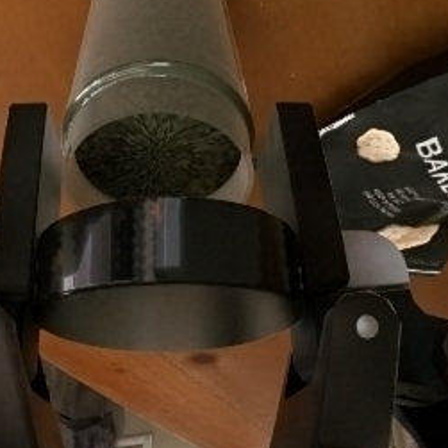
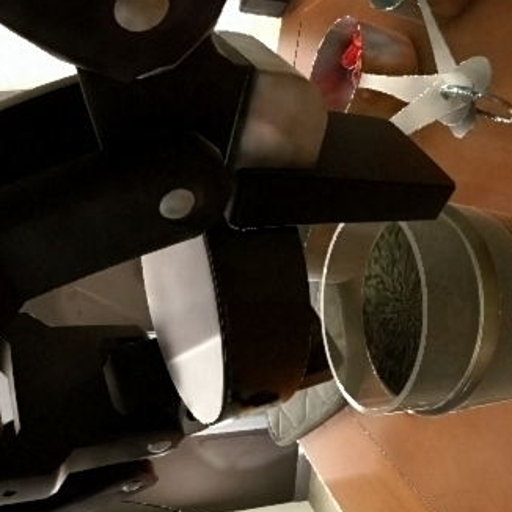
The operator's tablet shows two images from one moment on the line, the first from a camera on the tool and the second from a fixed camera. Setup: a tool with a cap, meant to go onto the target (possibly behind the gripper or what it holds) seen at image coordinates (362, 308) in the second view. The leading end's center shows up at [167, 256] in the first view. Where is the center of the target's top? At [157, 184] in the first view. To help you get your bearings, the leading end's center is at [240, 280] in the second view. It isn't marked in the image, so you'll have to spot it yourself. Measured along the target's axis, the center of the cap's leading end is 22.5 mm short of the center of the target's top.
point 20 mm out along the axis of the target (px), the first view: [156, 262]
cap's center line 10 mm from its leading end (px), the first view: [167, 312]
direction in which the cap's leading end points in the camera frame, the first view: [0.02, -0.83, 0.56]
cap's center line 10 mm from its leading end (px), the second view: [185, 291]
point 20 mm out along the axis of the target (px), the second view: [258, 310]
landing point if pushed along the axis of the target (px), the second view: [356, 280]
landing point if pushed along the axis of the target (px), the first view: [166, 165]

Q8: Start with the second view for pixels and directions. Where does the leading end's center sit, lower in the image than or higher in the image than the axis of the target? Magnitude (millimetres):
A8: 5 mm higher

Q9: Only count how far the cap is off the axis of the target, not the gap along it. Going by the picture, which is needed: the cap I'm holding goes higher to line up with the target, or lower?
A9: lower

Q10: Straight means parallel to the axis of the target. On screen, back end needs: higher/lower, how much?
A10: Higher, 10°

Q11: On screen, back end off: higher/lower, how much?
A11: Lower, 10°

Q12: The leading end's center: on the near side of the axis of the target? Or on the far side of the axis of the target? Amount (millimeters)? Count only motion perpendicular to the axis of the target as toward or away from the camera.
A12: 2 mm to the far side

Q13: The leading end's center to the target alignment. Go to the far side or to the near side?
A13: near side

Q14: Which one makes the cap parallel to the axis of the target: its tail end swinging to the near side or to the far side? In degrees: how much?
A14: 11 degrees to the far side

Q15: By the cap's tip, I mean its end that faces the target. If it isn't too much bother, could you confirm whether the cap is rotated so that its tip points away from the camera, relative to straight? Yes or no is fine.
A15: Yes

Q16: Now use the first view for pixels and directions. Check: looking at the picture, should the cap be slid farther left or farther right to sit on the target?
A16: Farther left
